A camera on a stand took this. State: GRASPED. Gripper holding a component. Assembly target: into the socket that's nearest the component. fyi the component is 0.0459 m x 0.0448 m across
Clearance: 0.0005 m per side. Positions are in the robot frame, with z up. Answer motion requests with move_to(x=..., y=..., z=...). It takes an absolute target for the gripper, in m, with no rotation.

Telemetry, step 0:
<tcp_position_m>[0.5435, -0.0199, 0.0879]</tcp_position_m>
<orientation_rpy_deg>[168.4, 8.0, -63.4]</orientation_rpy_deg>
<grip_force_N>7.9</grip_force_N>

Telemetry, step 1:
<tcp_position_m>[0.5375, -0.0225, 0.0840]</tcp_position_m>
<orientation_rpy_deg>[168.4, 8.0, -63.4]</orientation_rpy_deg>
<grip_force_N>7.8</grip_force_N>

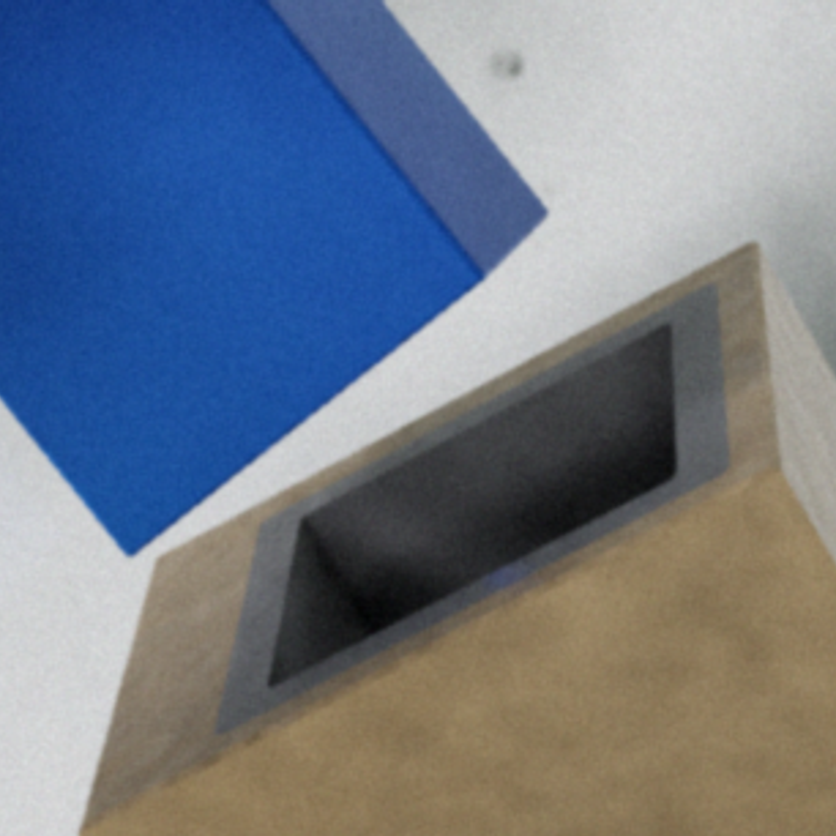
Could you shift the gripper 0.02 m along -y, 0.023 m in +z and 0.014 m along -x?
move_to(x=0.5235, y=-0.0425, z=0.1070)
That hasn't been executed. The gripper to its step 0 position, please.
move_to(x=0.5435, y=-0.0199, z=0.0879)
